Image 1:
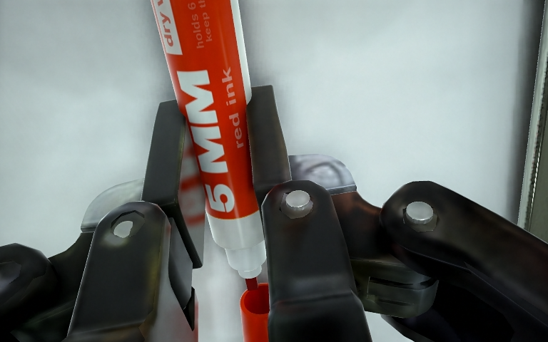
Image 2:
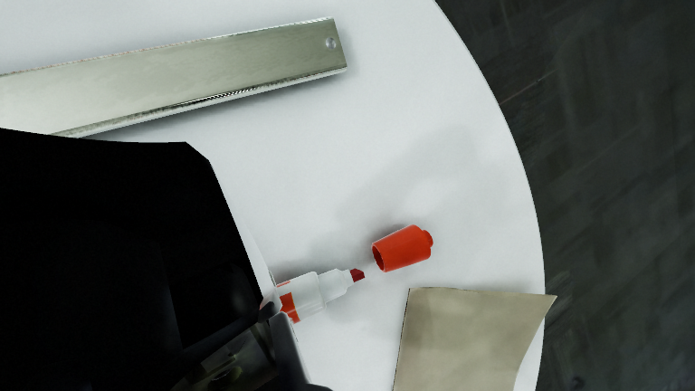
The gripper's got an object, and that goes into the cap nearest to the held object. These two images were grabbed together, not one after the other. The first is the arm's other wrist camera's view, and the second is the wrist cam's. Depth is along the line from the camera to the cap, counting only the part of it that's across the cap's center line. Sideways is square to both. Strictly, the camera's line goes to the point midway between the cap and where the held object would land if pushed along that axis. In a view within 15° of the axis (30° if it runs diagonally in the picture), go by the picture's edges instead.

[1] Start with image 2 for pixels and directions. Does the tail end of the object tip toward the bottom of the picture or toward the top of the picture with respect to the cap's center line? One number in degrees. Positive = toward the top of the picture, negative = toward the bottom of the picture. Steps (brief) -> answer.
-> Leading end at [363, 272]
30 mm back along its center line: [298, 300]
If it were straight, that would be at [298, 300]
The difference has a component of 0.0 px toward the bottom of the picture
At about 2.57 px/mm, that's 0.0 / 2.57 = 0.0 mm
Its tail end leans asin(0.0 / 30) = 0° that way
Answer: 0
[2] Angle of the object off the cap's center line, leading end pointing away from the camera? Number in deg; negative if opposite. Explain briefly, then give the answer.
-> If it were straight, the object would be seen about 79° from end-on
It's seen about 80° from end-on
Its tail end leans 80 - 79 = 1° further from the camera, so its leading end points nearer to the camera
Answer: -1
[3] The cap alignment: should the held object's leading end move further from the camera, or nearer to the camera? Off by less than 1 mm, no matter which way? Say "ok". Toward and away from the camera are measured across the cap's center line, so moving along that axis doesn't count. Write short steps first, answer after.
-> Image 2: leading end at [363, 272], cap at [378, 257]
Image 1: leading end at [253, 286], cap at [262, 299]
Let g be the gap along the axis, d the offset away from image 2's camera, and s the offset downward in image 2
s ≈ 3.6 mm
In image 2 it looks 8.9 mm out along the axis: 0.96 g + 0.27 d = 8.9
In image 1 it looks -2.1 mm across the axis (right is positive): -0.47 d - 0.88 s = -2.1
Solving: g = 9.9 mm, d = -2.3 mm
Answer: further
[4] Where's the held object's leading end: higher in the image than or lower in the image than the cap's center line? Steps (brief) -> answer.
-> Leading end at [363, 272], cap at [378, 257]
Gap along the axis ≈ 9.9 mm
Pushed straight in, it lands at [382, 264]
Its miss has a component of 8.1 px toward the bottom of the picture
Scale that way ≈ 2.25 px/mm
Offset = 8.1 / 2.25 = 3.6 mm
Answer: lower
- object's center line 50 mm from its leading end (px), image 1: [222, 137]
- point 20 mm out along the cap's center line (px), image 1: [253, 251]
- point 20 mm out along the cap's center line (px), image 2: [339, 273]
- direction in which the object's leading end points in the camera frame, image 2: [0.93, -0.30, 0.23]
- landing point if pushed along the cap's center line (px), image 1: [257, 309]
